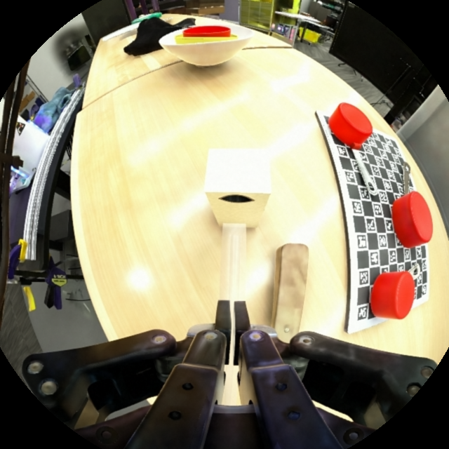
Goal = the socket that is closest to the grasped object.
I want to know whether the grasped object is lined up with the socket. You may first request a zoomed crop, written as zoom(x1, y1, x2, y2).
zoom(170, 160, 320, 310)
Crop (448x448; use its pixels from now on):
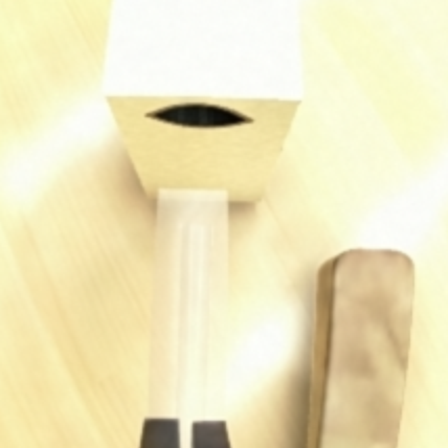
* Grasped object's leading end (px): (192, 189)
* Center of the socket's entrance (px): (199, 116)
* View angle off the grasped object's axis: 88.9 deg
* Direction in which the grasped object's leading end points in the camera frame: [0.02, -1.00, 0.01]
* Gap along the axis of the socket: 13.1 mm
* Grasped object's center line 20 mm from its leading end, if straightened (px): (188, 291)
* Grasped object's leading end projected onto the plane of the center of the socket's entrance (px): (195, 127)

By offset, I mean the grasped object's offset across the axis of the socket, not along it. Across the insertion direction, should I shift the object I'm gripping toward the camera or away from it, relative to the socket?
I should shift it toward the camera.

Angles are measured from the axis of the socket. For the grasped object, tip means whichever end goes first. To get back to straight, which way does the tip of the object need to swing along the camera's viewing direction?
Away from the camera

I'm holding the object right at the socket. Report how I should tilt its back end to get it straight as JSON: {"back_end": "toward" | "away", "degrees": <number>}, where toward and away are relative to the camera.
{"back_end": "toward", "degrees": 14.2}

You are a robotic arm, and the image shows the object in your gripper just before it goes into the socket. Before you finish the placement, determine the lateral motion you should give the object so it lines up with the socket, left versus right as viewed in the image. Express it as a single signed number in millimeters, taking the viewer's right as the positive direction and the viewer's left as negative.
+0.8 mm

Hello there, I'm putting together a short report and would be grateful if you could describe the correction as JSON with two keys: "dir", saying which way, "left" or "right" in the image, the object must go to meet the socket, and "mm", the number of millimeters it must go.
{"dir": "right", "mm": 0.8}
